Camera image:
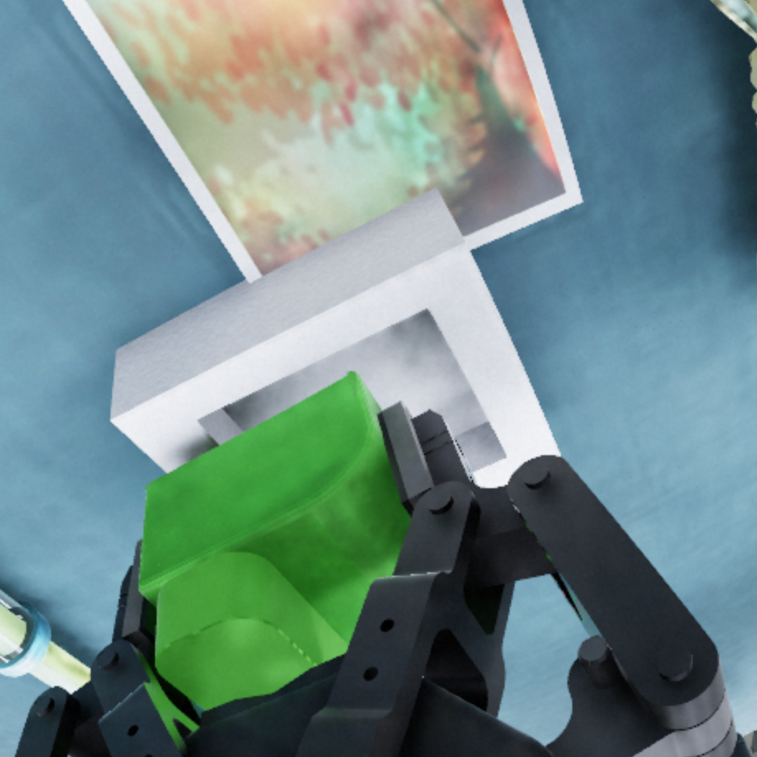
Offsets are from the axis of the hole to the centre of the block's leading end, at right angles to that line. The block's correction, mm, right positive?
18 mm
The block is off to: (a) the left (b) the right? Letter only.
a
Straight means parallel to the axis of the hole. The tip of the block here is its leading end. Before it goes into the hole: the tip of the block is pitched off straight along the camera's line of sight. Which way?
Away from the lens
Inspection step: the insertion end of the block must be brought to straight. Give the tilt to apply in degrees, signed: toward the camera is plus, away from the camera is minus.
11.3°
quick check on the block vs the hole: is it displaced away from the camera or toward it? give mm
away from the camera, 7 mm
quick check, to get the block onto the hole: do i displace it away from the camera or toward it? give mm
toward the camera, 7 mm
